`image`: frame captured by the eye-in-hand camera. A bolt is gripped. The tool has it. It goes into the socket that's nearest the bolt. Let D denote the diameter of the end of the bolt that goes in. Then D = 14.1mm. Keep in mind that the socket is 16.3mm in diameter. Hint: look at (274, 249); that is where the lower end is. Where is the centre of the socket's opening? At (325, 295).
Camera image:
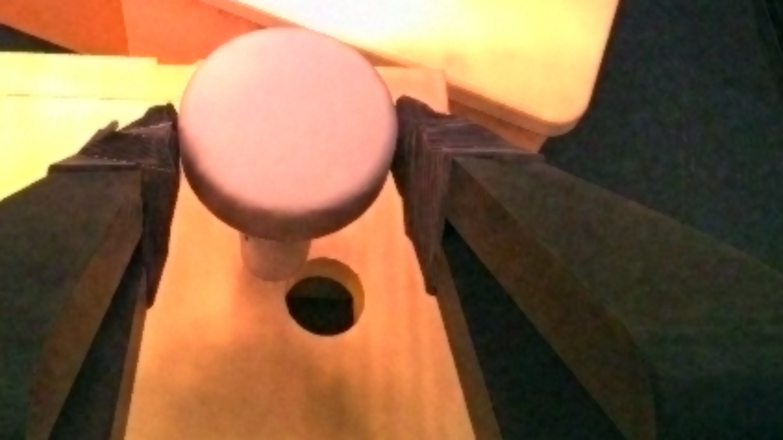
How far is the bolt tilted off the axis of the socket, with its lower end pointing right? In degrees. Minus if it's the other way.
0.7
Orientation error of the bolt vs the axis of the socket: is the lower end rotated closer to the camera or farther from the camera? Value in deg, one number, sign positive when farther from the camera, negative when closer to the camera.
-0.7
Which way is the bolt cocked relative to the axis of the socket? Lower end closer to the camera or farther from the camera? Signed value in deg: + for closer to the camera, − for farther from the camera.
0.7
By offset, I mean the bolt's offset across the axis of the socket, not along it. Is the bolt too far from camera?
Yes
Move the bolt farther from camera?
No
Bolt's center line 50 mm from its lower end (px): (286, 130)
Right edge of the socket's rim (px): (364, 305)
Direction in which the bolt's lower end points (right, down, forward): [-0.01, 0.55, 0.83]
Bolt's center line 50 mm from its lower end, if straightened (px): (289, 134)
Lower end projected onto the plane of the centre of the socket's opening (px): (272, 262)
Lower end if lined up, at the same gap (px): (328, 284)
